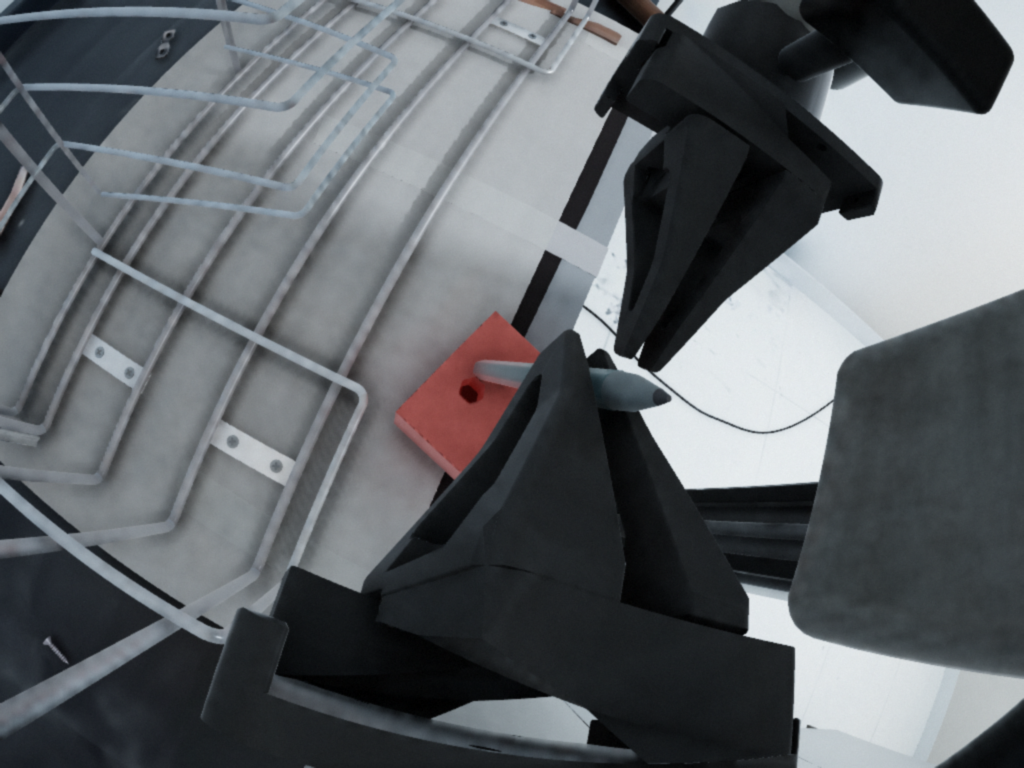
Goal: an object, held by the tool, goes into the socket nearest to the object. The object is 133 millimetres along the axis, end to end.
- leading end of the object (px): (482, 369)
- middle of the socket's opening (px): (472, 390)
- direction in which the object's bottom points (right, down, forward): [-0.31, -0.07, 0.95]
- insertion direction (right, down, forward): [-0.25, 0.20, 0.95]
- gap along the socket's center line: 3.5 mm
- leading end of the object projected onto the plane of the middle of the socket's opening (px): (480, 371)
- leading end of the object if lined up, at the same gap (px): (473, 388)
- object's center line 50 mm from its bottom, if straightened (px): (511, 335)
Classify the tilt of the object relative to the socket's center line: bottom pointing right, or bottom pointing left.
left
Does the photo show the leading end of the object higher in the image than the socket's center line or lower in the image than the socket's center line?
higher
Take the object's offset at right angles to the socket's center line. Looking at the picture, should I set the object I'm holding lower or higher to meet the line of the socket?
lower
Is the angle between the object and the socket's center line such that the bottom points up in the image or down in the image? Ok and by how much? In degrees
up, 15 degrees
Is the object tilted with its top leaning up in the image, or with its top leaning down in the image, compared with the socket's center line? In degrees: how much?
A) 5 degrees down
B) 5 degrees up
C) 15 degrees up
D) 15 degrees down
D
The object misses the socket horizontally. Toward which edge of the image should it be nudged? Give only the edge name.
left
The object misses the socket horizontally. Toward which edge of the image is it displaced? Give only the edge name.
right
